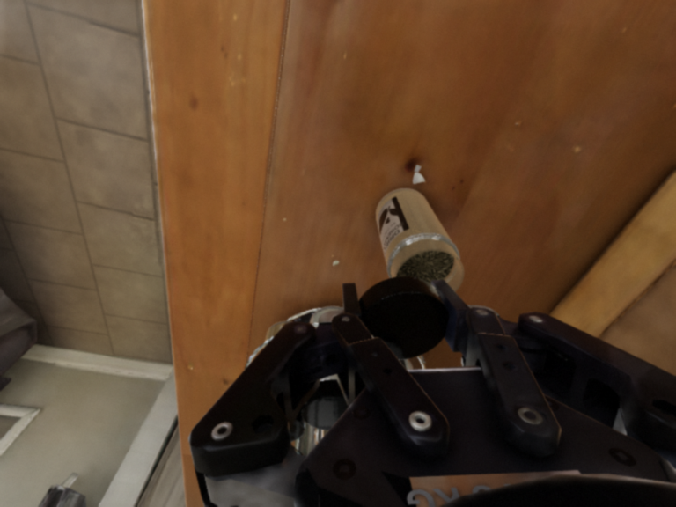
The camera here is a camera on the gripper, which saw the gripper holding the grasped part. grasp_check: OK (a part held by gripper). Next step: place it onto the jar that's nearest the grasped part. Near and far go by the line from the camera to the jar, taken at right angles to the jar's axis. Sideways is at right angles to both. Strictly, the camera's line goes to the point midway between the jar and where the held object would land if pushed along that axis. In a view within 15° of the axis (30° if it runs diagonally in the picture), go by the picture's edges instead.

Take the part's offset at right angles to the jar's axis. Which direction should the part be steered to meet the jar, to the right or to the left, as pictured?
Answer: It should be steered to the right.
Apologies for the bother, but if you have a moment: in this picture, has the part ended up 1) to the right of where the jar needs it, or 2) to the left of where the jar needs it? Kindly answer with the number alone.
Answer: 2
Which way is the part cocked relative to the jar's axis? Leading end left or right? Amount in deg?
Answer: Left, 3 deg
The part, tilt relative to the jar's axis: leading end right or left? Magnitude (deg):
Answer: Left, 3 deg
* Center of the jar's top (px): (428, 278)
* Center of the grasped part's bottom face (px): (398, 311)
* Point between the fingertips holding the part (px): (392, 296)
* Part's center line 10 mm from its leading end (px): (402, 325)
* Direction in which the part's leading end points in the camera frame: [-0.05, -0.51, 0.86]
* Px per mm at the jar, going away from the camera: 1.4
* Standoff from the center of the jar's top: 21 mm
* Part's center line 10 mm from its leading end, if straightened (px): (401, 325)
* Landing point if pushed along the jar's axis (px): (392, 285)
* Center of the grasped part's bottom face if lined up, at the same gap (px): (438, 304)
